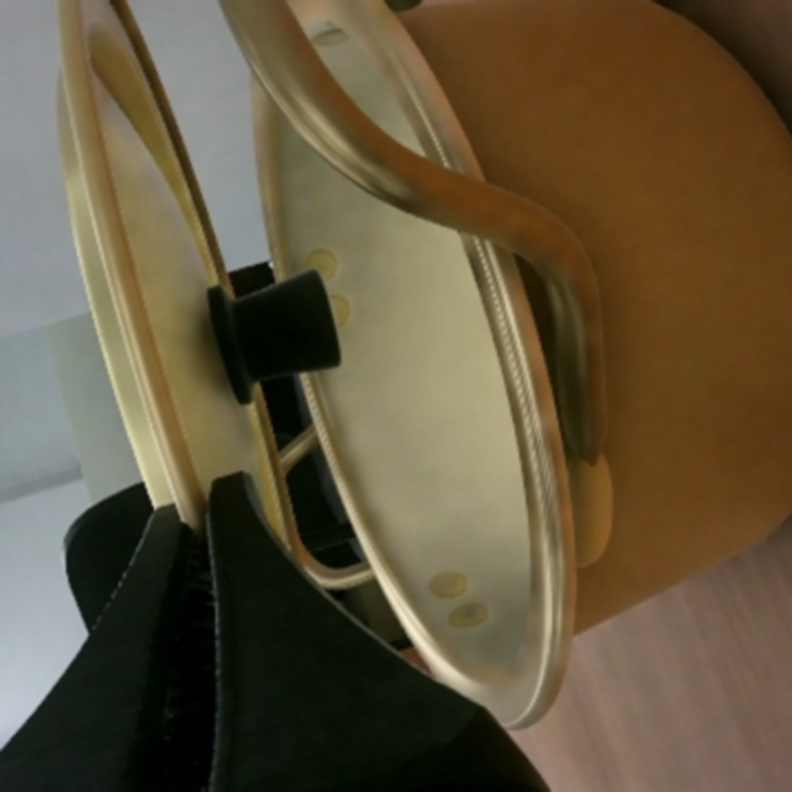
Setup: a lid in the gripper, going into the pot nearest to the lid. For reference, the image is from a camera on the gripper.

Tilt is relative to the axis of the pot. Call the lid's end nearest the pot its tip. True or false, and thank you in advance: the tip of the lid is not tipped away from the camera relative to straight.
True
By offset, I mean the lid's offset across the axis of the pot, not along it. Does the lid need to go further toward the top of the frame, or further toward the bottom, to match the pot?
Further toward the bottom
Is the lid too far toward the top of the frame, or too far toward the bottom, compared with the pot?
Too far toward the top
